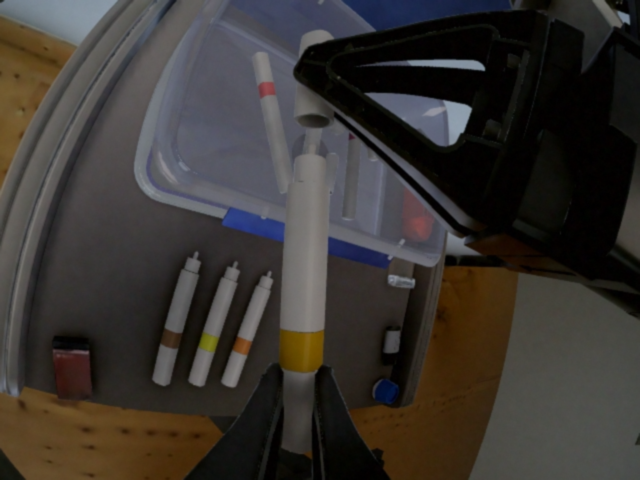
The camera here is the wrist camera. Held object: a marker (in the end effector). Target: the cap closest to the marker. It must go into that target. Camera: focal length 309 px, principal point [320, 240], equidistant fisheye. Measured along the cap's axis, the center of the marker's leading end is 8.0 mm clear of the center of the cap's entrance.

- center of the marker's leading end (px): [311, 143]
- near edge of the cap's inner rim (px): [314, 114]
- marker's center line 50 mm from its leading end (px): [303, 295]
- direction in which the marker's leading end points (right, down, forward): [0.04, -0.99, 0.12]
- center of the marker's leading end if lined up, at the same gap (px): [312, 142]
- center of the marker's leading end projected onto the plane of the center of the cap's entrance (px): [312, 121]
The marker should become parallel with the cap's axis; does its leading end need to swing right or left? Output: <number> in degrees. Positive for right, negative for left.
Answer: 0
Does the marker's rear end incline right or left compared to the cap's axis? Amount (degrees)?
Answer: 0°
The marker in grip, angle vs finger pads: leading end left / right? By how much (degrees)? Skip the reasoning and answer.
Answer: 0°
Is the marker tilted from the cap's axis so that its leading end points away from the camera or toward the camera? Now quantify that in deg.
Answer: away, 4°
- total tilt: 4°
